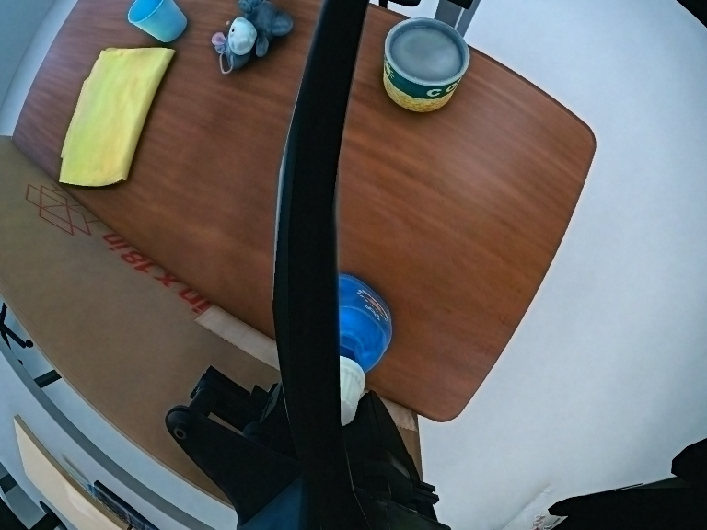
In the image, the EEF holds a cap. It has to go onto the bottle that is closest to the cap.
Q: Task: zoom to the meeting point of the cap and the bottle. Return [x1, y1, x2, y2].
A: [290, 320, 390, 420]
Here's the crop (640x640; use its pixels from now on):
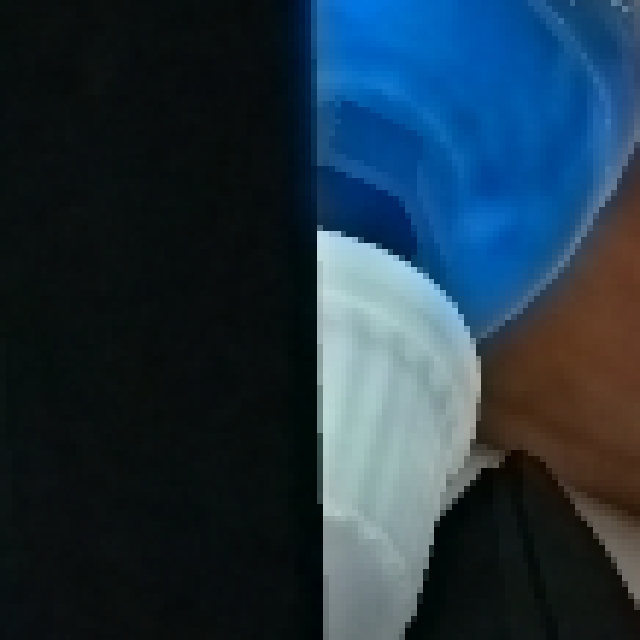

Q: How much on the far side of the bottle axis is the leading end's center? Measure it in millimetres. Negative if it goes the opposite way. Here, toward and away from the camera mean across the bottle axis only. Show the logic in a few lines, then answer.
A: Leading end at (304, 358), bottle at (323, 262)
Gap along the axis ≈ 21.8 mm
Pushed straight on, it lands at (332, 243)
Its miss has a component of 20.8 px towards the camera
Scale that way ≈ 10.86 px/mm
Offset = 20.8 / 10.86 = 1.9 mm
Answer: -1.9

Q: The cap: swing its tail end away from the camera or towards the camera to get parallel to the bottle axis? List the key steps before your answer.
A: If it were straight, the cap would be seen about 27° from end-on
It's seen about 42° from end-on
Its tail end leans 42 - 27 = 15° away from the camera, so its leading end points towards the camera
Answer: towards
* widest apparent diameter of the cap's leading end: 352 px
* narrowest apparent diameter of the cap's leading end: 258 px
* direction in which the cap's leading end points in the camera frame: [0.09, -0.36, 0.93]
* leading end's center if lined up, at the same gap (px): (294, 380)
